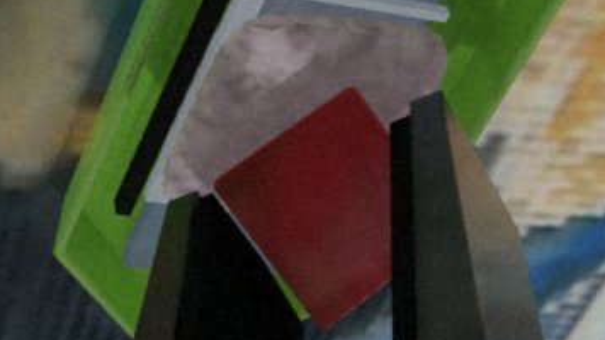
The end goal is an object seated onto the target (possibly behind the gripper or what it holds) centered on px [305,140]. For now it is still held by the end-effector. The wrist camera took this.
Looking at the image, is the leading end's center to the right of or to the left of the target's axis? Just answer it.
Right
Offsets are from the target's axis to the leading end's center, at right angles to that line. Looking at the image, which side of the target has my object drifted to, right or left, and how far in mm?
Right, 2 mm
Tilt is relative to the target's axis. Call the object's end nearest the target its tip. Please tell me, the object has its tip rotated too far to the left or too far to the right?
Too far to the right.
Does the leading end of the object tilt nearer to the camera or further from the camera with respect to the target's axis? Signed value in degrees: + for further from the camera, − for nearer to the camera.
33
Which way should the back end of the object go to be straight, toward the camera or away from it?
Away from the camera, by 33°.
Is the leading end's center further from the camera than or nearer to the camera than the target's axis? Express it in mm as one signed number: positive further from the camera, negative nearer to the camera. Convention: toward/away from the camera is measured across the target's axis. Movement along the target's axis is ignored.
1
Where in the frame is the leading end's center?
(338, 208)
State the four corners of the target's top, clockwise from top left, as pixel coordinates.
(246, 34), (456, 67), (356, 229), (162, 209)
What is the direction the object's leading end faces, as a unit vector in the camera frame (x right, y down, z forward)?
[0.10, -0.40, 0.91]
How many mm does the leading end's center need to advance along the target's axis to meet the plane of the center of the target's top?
11 mm
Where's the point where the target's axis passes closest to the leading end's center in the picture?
(322, 208)
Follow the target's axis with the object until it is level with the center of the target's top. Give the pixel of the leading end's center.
(321, 139)
